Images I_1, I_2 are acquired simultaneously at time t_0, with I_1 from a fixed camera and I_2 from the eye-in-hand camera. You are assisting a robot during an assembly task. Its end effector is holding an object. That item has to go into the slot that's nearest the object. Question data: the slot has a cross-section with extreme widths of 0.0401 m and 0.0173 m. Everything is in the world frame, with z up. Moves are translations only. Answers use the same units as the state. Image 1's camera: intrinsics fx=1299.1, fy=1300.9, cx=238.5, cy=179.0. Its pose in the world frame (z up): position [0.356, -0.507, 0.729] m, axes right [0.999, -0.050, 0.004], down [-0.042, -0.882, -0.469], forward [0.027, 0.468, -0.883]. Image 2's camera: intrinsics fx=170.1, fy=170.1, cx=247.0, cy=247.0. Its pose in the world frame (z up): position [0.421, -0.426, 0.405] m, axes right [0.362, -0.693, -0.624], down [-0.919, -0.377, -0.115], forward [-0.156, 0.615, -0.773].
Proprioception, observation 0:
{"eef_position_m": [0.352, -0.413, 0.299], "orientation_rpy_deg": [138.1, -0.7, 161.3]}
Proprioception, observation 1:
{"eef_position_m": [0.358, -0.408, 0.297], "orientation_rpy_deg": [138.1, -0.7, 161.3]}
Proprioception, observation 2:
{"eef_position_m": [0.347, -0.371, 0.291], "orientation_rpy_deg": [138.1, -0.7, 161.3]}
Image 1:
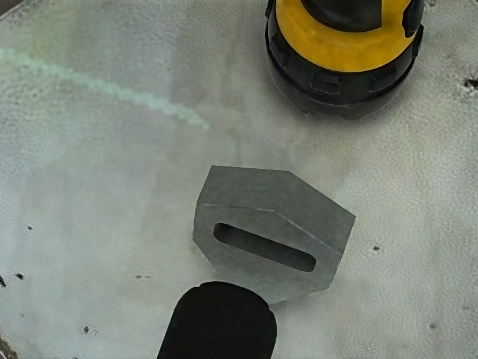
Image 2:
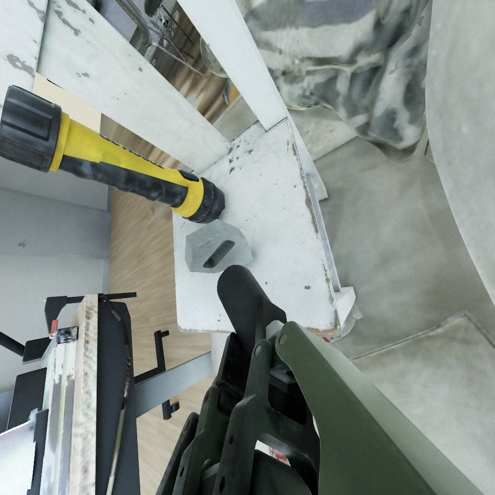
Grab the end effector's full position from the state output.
[0.347, -0.371, 0.291]
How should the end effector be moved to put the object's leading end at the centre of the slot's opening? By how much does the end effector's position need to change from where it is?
[0.011, 0.015, 0.003]
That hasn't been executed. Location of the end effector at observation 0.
[0.352, -0.413, 0.299]
